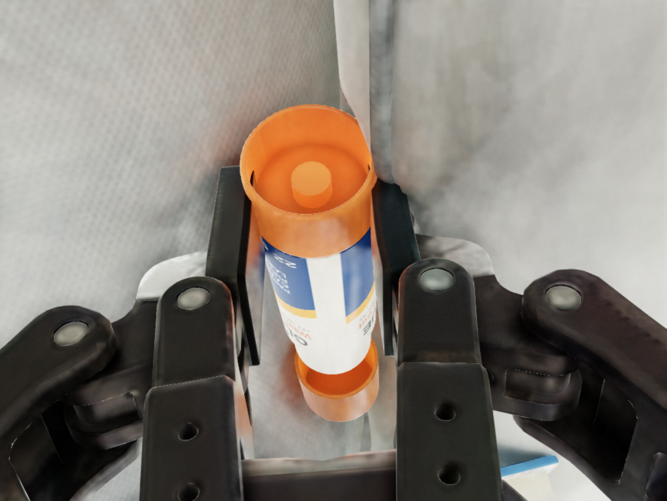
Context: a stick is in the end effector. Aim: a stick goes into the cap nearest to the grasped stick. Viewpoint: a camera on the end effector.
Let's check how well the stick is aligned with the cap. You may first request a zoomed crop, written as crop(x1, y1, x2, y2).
crop(180, 120, 510, 450)
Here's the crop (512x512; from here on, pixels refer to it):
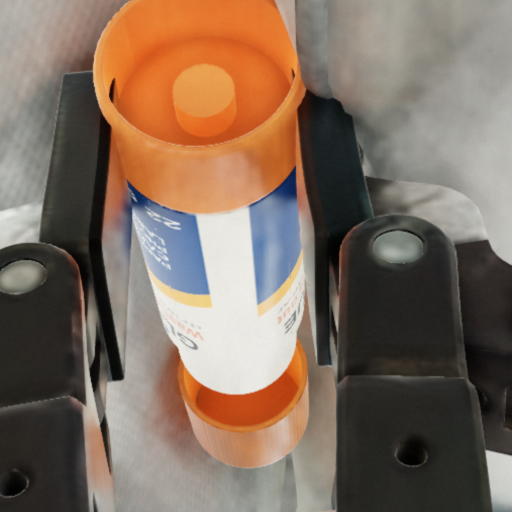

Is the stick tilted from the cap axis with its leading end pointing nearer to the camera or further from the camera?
further

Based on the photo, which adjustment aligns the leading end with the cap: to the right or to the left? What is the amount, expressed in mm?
0.1 mm right

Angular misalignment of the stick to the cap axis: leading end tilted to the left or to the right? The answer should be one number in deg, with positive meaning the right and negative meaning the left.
-1

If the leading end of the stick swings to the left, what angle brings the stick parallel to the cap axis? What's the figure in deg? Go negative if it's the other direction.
-1

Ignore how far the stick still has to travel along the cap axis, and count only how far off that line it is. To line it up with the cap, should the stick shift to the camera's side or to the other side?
the camera's side
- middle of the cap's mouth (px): [242, 369]
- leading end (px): [236, 337]
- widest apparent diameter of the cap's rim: 119 px
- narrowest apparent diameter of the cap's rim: 110 px
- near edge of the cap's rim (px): [252, 425]
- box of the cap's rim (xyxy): [183, 315, 302, 426]
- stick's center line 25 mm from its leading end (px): [230, 288]
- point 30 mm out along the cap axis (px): [232, 305]
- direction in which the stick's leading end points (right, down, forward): [0.05, 0.45, 0.89]
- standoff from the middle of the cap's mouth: 12.7 mm
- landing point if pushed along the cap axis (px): [241, 362]
